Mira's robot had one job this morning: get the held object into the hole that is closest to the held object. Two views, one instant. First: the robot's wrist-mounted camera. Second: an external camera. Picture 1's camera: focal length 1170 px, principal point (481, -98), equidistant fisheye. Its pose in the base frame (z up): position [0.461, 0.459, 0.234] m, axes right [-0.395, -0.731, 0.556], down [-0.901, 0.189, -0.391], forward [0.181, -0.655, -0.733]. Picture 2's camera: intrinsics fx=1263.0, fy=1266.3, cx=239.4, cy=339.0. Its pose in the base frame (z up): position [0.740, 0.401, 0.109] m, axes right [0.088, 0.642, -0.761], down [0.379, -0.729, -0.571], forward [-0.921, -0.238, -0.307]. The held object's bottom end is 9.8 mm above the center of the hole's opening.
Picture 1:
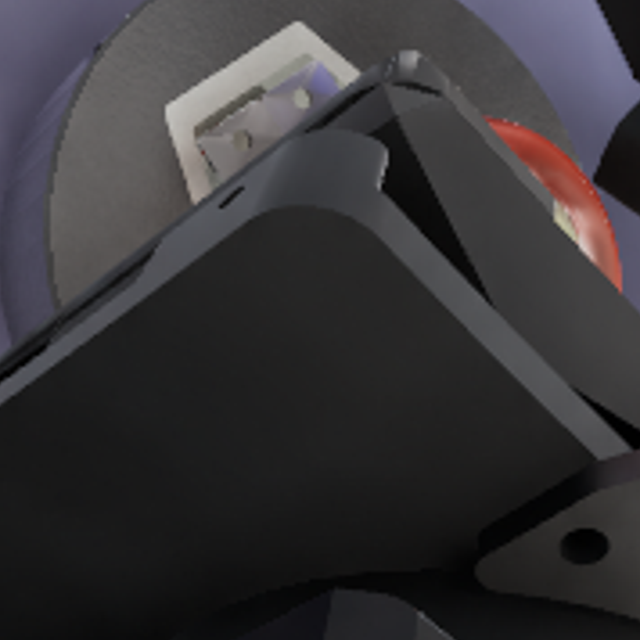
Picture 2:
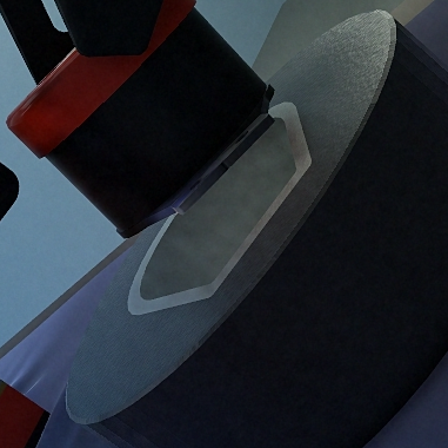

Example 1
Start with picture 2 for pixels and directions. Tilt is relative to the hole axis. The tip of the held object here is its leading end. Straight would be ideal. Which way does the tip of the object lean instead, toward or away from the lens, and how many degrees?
Toward the lens, 3°
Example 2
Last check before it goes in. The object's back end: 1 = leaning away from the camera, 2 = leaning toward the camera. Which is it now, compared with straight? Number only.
1
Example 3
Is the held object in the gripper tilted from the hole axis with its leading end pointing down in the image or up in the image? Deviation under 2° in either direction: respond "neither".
down
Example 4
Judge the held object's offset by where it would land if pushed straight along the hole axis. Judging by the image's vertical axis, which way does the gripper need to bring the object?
Down
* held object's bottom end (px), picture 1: (356, 251)
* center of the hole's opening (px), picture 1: (355, 240)
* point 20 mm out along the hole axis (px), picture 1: (409, 222)
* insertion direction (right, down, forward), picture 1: [-0.56, 0.39, 0.73]
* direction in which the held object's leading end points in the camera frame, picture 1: [-0.50, 0.29, 0.82]
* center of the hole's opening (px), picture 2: (217, 211)
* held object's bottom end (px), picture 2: (202, 163)
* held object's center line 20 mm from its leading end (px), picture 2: (142, 101)
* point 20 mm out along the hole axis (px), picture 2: (151, 159)
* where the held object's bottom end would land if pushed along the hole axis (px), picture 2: (234, 189)
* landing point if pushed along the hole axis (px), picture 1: (331, 258)
